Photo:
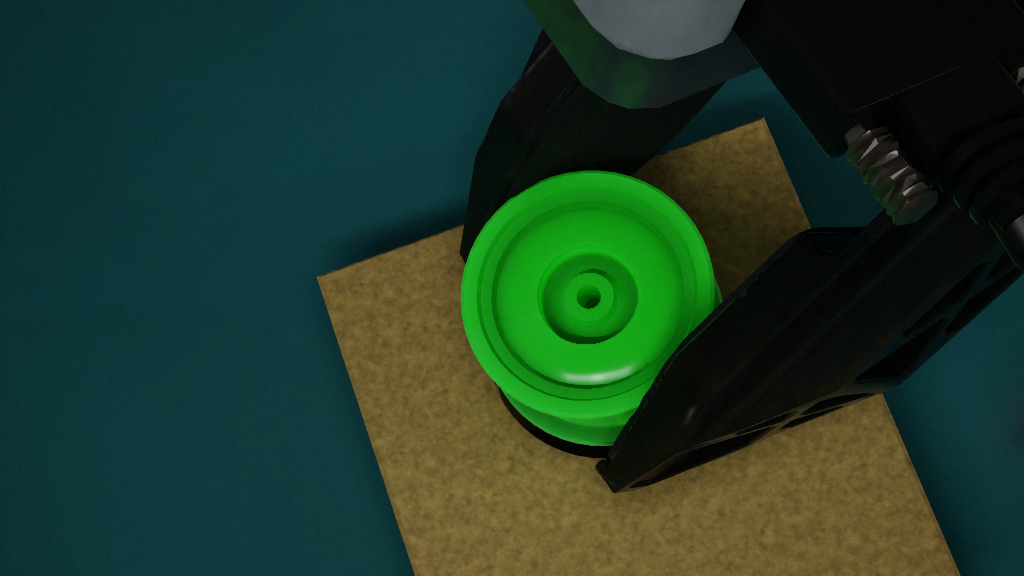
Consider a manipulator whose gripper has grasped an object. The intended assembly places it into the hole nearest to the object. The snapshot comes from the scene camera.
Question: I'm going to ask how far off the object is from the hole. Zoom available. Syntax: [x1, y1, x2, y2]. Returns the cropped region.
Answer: [420, 106, 890, 576]
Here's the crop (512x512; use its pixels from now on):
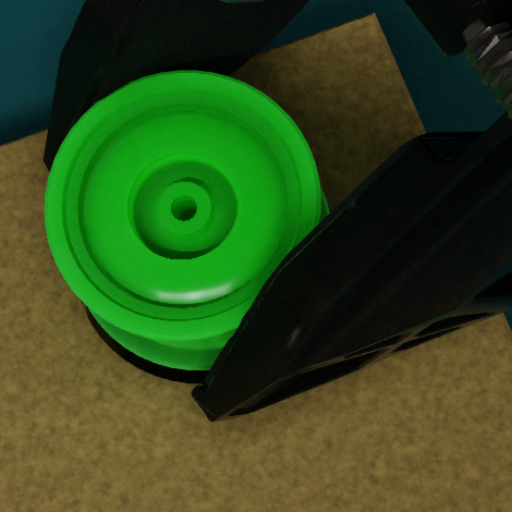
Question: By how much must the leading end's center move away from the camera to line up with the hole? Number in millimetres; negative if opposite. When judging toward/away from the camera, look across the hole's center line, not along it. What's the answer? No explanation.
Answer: 0.5
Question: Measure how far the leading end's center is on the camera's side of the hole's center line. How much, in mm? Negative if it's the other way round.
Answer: 0.5
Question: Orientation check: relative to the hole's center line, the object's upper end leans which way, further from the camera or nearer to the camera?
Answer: Nearer
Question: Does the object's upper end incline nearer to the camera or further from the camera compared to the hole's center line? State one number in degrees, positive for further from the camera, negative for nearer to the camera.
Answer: -6
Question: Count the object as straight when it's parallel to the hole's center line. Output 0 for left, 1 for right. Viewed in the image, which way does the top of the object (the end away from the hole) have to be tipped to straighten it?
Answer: 1
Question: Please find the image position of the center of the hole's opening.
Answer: (204, 258)
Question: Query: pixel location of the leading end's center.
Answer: (201, 242)
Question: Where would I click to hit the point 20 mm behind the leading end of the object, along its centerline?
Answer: (181, 203)
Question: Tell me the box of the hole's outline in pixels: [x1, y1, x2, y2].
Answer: [75, 138, 335, 383]
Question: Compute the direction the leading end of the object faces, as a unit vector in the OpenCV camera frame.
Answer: [0.16, 0.25, 0.95]
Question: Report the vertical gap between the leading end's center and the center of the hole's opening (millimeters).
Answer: 7.5 mm
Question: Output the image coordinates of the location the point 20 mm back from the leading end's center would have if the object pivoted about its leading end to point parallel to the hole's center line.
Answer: (189, 184)
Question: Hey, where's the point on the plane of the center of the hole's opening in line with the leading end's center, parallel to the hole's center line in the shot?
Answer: (205, 261)
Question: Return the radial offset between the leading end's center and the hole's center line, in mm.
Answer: 0.5 mm
